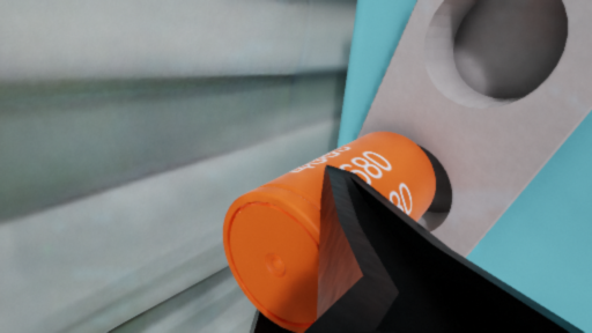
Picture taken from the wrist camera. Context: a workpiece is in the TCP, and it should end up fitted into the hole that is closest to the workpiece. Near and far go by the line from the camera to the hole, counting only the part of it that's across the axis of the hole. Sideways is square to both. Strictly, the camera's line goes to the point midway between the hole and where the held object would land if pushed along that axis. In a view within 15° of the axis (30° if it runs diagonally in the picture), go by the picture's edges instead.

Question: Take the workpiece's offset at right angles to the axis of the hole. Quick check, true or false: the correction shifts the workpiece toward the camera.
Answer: True
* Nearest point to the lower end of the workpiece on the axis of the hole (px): (398,190)
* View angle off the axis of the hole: 33 deg
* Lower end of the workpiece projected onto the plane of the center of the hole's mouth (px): (390,175)
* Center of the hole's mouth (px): (401,188)
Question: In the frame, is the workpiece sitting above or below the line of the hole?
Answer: Above
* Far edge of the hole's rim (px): (368,206)
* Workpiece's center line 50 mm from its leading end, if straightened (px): (319,213)
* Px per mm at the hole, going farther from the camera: 1.8
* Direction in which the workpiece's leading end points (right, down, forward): [0.60, -0.29, 0.75]
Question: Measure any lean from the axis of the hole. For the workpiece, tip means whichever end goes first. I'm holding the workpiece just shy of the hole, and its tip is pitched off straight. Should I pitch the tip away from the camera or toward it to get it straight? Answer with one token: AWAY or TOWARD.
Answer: TOWARD
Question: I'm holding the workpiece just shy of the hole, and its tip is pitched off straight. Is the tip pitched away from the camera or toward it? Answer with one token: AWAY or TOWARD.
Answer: AWAY
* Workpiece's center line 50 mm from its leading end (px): (333,219)
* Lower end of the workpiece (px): (386,177)
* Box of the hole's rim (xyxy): [360, 140, 452, 235]
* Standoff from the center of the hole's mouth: 3 mm
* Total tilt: 7 deg
